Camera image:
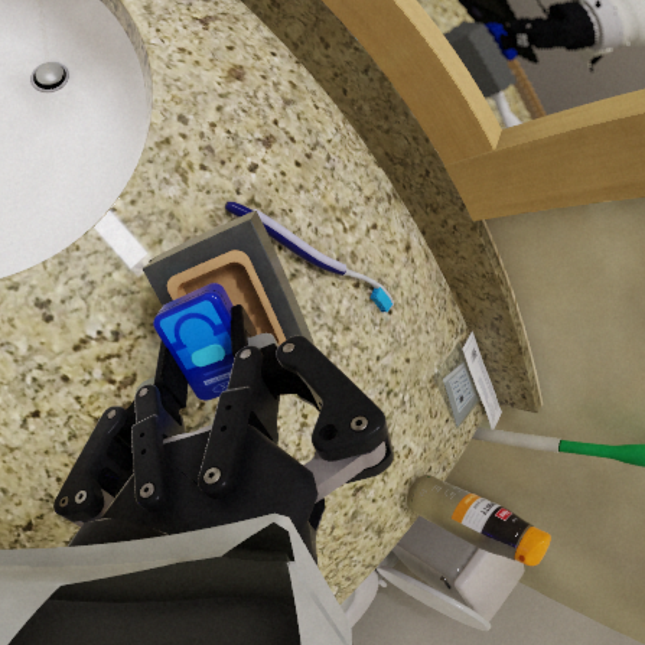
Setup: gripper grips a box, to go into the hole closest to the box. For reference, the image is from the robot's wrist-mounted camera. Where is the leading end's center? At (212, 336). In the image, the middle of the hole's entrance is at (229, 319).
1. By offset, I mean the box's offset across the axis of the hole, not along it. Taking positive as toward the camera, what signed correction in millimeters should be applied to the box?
+5.2 mm
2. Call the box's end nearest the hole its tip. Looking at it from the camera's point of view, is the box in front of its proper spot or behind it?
behind
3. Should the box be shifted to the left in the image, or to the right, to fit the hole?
It should be shifted to the right.
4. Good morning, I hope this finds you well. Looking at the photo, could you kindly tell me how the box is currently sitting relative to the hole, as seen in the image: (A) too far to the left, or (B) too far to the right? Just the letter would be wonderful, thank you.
A
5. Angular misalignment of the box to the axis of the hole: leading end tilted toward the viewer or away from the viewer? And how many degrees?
1.7 deg away
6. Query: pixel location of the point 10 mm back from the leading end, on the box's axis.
(209, 344)
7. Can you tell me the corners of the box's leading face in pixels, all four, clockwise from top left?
(158, 306), (219, 278), (264, 364), (205, 385)
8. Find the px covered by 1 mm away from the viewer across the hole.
1.5
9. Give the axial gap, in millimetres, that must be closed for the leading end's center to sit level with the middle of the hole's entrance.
16.6 mm
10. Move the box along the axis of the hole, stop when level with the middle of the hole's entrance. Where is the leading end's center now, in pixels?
(218, 323)
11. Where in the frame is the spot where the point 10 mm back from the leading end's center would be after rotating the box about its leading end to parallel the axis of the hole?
(208, 344)
